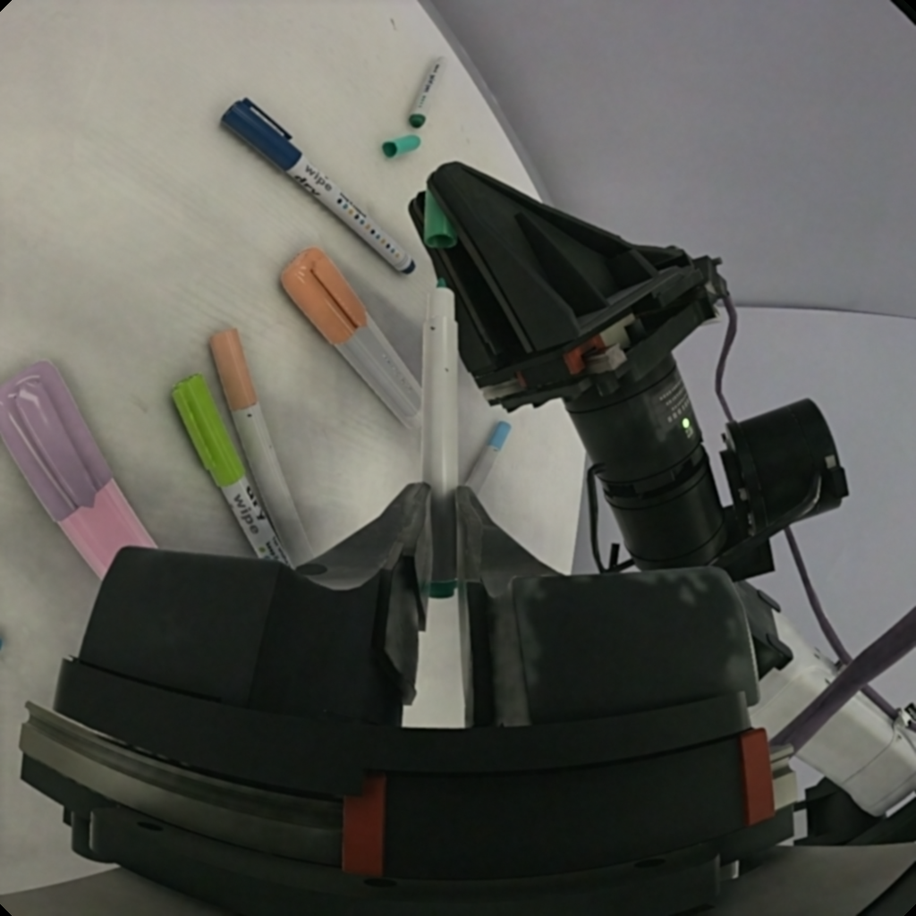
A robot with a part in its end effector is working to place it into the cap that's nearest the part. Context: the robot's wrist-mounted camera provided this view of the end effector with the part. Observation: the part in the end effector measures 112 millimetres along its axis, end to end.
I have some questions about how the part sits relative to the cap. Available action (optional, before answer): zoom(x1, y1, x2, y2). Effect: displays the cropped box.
zoom(330, 200, 520, 390)
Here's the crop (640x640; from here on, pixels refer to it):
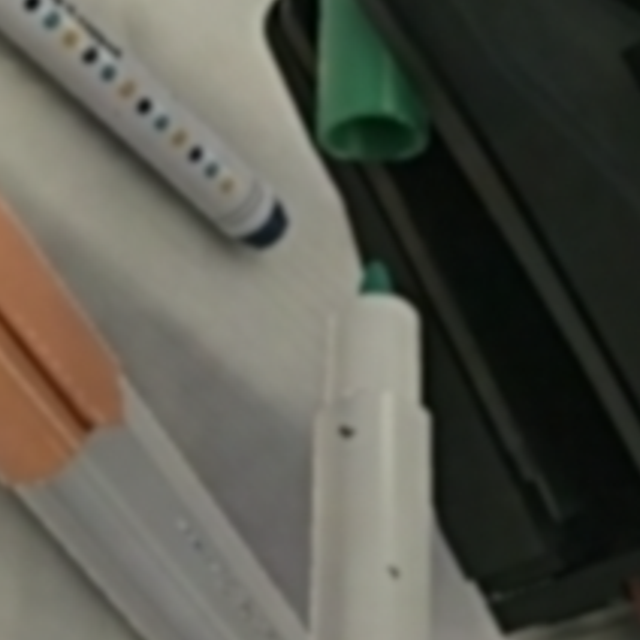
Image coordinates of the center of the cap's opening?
(372, 137)
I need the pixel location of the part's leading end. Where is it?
(374, 263)
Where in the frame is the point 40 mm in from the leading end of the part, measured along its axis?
(371, 611)
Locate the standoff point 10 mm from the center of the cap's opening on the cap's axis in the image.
(371, 215)
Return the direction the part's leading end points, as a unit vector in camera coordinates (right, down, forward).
[0.00, -0.99, 0.11]
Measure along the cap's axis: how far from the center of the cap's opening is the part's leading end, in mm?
14.3 mm
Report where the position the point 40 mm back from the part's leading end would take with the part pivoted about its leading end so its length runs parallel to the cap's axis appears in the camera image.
(372, 618)
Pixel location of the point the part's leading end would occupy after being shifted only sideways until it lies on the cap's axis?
(371, 251)
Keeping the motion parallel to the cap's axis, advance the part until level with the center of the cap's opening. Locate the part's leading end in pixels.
(375, 151)
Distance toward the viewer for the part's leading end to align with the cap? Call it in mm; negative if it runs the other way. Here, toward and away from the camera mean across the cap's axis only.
3.3
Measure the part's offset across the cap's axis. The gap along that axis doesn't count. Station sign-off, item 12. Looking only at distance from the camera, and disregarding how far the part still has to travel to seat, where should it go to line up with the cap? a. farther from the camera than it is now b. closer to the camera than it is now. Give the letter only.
b
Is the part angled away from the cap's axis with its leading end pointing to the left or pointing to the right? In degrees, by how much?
0°
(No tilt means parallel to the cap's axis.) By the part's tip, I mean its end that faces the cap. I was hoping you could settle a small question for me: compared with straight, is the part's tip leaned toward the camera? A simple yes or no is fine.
No
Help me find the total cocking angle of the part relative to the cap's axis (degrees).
5°
